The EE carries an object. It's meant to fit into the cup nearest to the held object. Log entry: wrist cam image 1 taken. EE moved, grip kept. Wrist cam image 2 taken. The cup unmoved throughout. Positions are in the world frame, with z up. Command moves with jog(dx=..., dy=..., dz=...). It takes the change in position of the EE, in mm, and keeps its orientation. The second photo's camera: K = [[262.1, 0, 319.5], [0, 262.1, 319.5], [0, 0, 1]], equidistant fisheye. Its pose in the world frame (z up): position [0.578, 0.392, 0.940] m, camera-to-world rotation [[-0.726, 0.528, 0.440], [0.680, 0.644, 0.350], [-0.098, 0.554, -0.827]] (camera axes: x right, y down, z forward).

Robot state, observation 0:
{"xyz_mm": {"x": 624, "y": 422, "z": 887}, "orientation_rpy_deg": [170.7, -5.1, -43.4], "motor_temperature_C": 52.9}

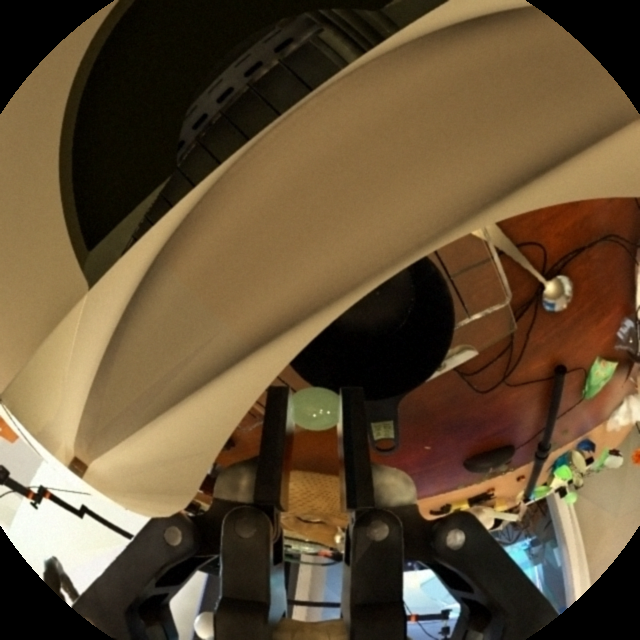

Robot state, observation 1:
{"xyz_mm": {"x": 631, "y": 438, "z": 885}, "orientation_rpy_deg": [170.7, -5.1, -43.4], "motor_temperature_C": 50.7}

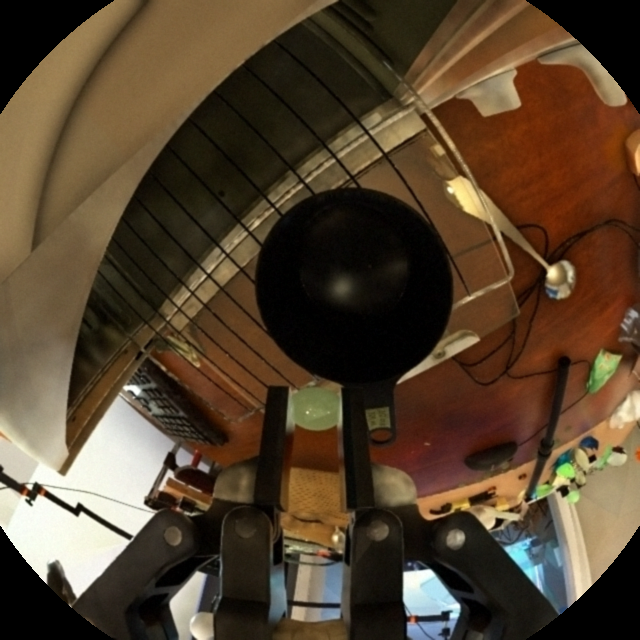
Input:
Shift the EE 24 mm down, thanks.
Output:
jog(dx=0, dy=0, dz=-24)
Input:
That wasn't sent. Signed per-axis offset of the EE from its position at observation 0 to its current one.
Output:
{"x": 7, "y": 16, "z": -2}
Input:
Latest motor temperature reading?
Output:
50.7 C
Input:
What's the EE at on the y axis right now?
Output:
438
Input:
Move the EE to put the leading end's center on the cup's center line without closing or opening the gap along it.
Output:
jog(dx=-21, dy=-4, dz=0)
